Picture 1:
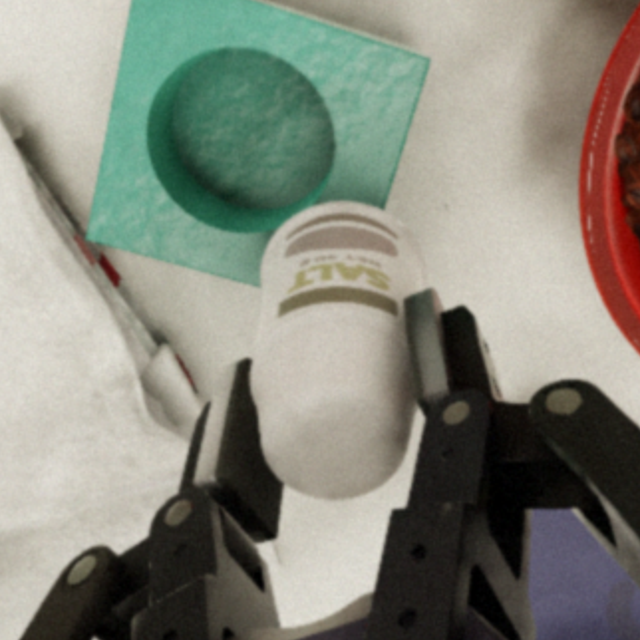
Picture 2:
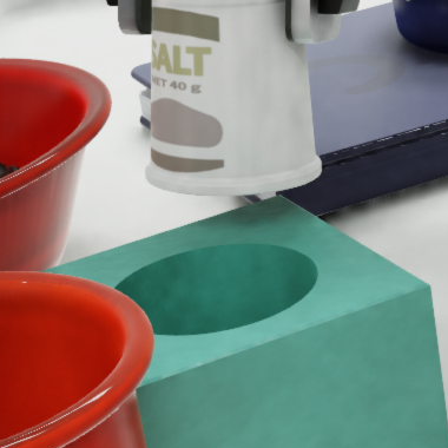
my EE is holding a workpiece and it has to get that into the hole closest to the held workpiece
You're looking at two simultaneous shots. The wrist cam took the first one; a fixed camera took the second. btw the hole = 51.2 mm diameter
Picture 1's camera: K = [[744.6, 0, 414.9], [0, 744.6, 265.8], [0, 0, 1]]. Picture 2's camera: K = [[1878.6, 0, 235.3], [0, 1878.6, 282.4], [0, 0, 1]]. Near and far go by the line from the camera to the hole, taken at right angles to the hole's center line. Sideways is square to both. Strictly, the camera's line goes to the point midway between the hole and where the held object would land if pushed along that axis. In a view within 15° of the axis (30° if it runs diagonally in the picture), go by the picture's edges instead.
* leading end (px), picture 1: x=344, y=276
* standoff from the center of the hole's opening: 11.4 mm
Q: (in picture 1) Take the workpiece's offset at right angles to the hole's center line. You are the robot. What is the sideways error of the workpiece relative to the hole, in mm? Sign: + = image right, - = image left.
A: +39.8 mm
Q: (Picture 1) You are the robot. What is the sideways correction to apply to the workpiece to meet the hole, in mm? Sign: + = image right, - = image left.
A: -39.8 mm
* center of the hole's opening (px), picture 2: x=212, y=287
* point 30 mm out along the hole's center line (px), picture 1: x=220, y=164
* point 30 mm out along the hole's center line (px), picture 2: x=191, y=171
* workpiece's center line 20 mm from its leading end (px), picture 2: x=230, y=98
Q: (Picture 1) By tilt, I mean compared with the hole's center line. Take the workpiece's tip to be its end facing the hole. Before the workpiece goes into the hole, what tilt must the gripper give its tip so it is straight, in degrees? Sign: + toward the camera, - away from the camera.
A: -8.5°
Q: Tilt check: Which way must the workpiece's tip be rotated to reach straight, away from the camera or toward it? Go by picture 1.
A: The tip must be rotated 8.5° away from the camera.
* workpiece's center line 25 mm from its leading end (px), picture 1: x=342, y=324
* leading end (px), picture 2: x=233, y=174
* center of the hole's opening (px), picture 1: x=241, y=143
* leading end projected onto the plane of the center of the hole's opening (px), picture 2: x=240, y=215
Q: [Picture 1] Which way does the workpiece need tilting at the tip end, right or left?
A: Right
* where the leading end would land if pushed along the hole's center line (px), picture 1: x=346, y=263
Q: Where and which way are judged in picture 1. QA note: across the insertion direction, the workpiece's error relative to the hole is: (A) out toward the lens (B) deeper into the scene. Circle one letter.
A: B
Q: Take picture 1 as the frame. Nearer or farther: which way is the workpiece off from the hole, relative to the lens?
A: Farther
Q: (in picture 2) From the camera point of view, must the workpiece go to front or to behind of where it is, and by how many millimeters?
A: To front, 43.5 mm
